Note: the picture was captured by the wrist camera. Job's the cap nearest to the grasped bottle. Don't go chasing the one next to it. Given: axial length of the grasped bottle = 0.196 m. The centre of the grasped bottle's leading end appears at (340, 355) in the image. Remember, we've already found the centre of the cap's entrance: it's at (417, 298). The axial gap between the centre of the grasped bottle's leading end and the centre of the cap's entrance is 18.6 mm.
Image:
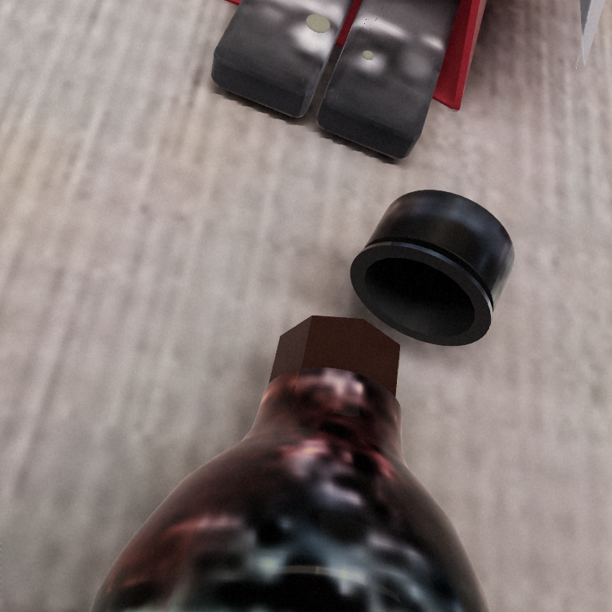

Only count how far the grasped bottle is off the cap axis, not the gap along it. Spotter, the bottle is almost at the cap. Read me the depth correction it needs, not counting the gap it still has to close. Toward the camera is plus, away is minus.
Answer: +3.0 mm
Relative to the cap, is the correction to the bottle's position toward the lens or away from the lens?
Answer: Toward the lens
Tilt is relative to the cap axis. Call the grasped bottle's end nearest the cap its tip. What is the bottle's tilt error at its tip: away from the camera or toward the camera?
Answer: The tip is off by 12.0° away from the camera.
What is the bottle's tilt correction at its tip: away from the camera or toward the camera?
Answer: The tip needs 12.0° toward the camera.
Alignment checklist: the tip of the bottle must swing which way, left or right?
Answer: right
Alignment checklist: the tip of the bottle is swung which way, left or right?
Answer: left
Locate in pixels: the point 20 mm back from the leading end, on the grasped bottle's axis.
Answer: (326, 442)
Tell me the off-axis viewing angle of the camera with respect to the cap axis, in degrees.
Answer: 56.4
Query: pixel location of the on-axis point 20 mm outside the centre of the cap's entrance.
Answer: (377, 375)
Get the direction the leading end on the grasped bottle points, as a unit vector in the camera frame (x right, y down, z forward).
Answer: [0.15, -0.74, 0.65]
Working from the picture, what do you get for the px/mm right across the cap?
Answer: 4.9
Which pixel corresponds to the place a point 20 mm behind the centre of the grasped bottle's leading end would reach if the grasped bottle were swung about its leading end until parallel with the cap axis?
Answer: (293, 439)
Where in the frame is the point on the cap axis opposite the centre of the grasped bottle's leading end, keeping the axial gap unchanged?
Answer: (381, 369)
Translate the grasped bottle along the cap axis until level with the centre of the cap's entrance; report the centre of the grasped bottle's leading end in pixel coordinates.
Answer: (378, 287)
